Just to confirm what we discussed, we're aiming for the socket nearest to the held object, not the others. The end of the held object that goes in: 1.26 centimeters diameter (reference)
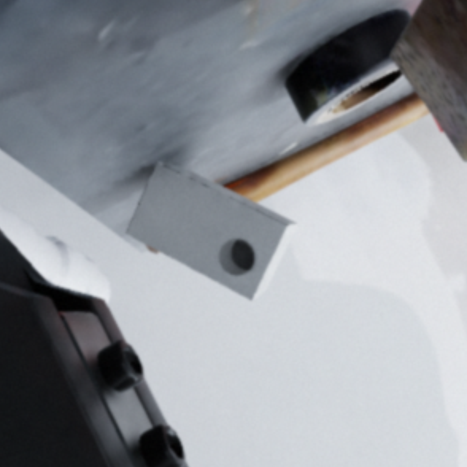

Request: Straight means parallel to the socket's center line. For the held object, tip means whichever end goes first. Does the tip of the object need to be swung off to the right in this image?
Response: No.
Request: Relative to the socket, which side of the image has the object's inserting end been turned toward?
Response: Right
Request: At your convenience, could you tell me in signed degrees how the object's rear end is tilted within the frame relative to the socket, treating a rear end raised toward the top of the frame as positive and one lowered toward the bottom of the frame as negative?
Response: +21.9°
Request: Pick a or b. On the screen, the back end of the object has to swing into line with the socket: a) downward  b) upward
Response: a
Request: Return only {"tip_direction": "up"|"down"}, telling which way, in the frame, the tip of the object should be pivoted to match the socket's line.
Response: {"tip_direction": "up"}
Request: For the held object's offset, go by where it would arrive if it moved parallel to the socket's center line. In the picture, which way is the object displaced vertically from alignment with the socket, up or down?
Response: Up
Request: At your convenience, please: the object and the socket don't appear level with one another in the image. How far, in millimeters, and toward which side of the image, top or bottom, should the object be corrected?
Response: Toward the bottom, 1.9 mm
